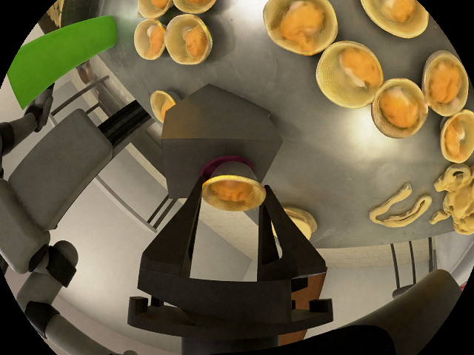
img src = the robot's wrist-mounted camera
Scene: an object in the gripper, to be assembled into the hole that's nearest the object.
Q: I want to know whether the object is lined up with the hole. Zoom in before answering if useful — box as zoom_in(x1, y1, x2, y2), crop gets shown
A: zoom_in(190, 100, 290, 200)
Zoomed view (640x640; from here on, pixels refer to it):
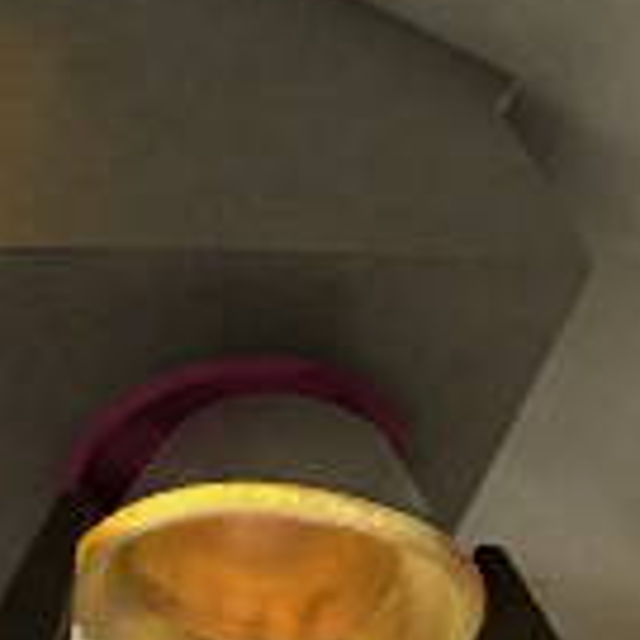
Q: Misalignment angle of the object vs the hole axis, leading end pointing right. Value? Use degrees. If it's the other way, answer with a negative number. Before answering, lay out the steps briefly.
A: Leading end at (275, 467)
20 mm back along its center line: (272, 597)
If it were straight, that would be at (309, 593)
The difference has a component of 37.3 px left
At about 8.21 px/mm, that's 37.3 / 8.21 = 4.5 mm
Its back end leans asin(4.5 / 20) = 13° that way, so its leading end points right
Answer: 13
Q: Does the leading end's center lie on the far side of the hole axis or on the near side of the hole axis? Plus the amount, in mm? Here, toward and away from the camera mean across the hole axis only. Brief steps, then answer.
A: Leading end at (275, 467), hole at (229, 485)
Gap along the axis ≈ 5.7 mm
Pushed straight in, it lands at (267, 435)
Its miss has a component of 40.1 px to the near side
Scale that way ≈ 4.46 px/mm
Offset = 40.1 / 4.46 = 9.0 mm
Answer: 9.0 mm to the near side
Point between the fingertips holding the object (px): (278, 544)
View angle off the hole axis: 53°
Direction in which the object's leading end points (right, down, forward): [0.01, -0.81, 0.59]
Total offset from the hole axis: 11.2 mm
